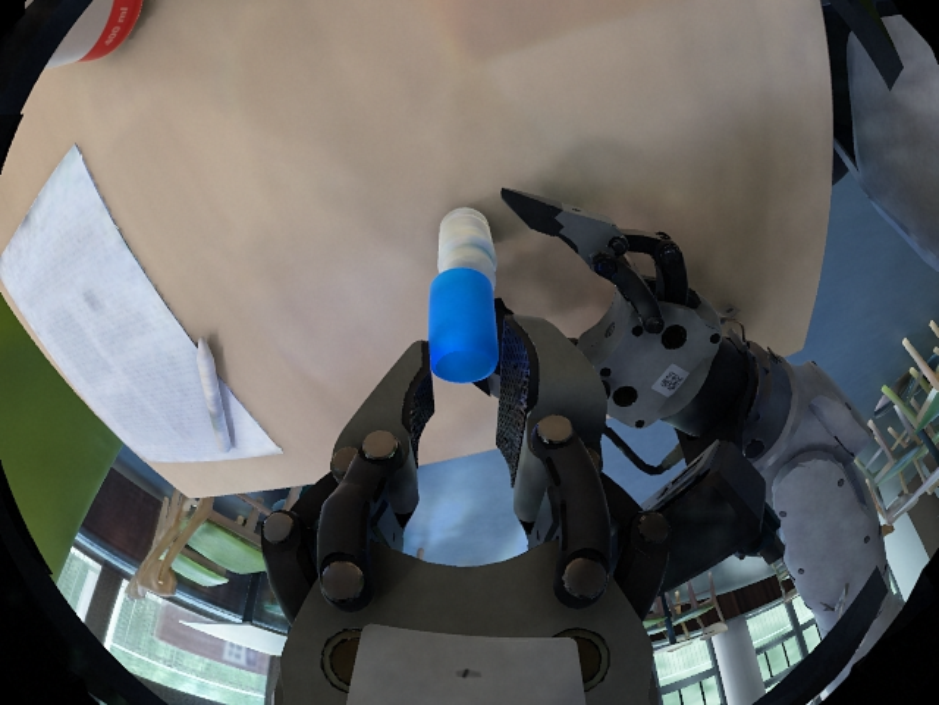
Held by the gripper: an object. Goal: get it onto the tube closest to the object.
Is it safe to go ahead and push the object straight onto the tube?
Not yet. Tilt the object's tail end 14 deg closer to the camera, pivoting on its leading end. Shift the object 3.4 mm right. Then push it straight on.
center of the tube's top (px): (469, 283)
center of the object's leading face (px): (461, 291)
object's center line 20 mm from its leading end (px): (462, 330)
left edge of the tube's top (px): (441, 285)
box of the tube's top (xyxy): [442, 258, 496, 306]
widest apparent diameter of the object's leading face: 63 px
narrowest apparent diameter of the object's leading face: 45 px
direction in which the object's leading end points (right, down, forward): [-0.04, -0.80, 0.60]
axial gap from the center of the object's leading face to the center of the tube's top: 5.2 mm
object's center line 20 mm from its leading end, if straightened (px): (462, 319)
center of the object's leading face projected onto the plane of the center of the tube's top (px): (460, 284)
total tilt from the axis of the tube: 14 deg
